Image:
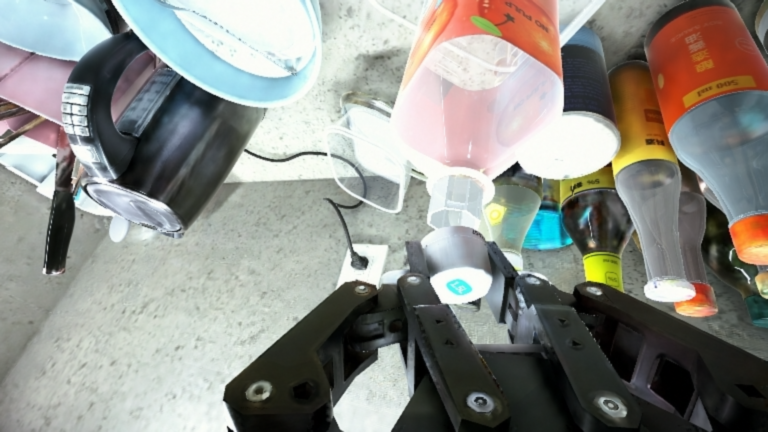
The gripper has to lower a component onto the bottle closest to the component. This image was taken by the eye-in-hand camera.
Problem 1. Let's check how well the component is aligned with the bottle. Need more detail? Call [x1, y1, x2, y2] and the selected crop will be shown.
[410, 190, 540, 320]
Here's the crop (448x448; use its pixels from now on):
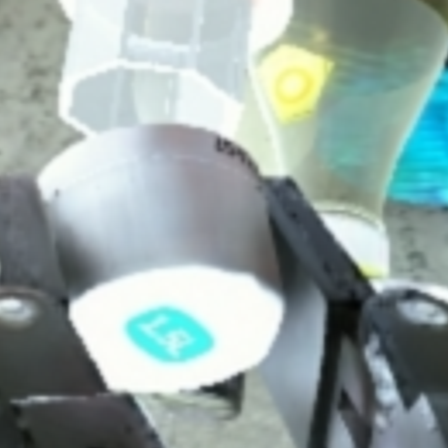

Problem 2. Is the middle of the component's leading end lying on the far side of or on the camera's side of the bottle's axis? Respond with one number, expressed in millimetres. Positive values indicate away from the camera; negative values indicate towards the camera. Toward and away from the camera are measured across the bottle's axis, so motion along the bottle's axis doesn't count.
+7.6

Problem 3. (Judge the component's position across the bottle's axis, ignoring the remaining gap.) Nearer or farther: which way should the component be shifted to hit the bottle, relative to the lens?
Nearer

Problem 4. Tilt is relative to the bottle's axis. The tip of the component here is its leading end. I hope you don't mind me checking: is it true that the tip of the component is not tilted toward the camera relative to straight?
Yes

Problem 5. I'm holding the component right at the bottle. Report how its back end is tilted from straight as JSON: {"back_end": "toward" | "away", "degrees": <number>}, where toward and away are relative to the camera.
{"back_end": "toward", "degrees": 12}
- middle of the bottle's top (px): (147, 111)
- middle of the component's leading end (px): (145, 197)
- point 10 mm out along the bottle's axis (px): (138, 175)
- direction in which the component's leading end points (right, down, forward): [0.00, -0.72, 0.69]
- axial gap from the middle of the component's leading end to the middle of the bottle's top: 9.2 mm
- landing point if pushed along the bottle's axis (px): (152, 139)
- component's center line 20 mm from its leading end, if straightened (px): (126, 334)
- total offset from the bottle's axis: 7.7 mm
